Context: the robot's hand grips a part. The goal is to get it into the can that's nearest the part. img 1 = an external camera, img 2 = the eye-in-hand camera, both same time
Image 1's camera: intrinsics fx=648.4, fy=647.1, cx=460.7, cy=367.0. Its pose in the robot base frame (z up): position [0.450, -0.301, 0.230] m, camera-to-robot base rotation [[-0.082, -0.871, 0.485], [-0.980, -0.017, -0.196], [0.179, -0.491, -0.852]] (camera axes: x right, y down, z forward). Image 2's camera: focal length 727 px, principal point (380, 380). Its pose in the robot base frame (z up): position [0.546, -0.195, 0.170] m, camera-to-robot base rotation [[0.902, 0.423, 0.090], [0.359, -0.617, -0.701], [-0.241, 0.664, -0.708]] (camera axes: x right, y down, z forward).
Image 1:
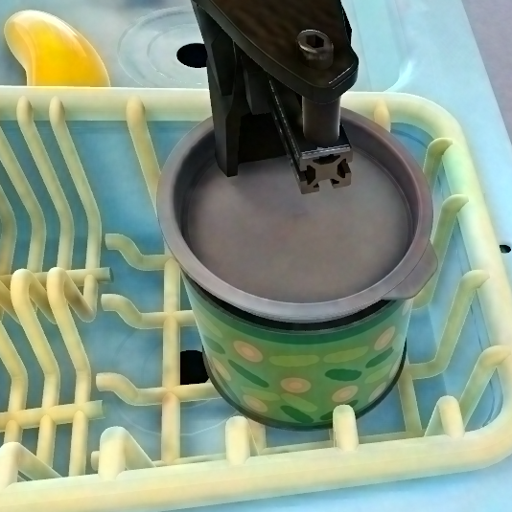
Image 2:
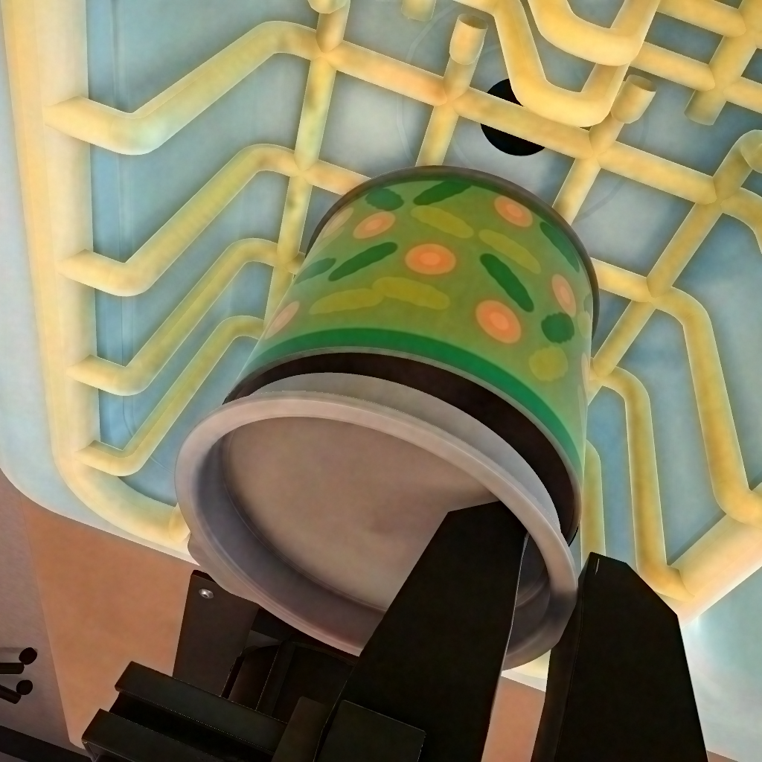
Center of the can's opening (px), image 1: (303, 233)
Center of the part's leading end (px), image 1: (301, 223)
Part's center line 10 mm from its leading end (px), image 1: (300, 198)
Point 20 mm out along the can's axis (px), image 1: (300, 177)
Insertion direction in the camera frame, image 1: [-0.18, 0.49, 0.85]
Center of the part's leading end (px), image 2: (382, 508)
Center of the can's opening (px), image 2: (389, 489)
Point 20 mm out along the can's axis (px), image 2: (359, 590)
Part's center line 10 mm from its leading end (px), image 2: (361, 555)
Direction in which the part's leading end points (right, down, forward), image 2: [0.32, -0.63, 0.71]
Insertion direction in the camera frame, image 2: [0.24, -0.66, 0.71]
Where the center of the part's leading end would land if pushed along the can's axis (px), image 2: (388, 487)
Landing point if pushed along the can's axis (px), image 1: (302, 234)
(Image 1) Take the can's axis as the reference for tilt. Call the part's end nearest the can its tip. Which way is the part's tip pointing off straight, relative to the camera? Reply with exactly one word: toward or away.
away
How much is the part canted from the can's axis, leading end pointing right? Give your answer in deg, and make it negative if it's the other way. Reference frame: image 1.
-0.3
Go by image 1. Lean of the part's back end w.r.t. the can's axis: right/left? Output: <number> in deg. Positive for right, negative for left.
0.3
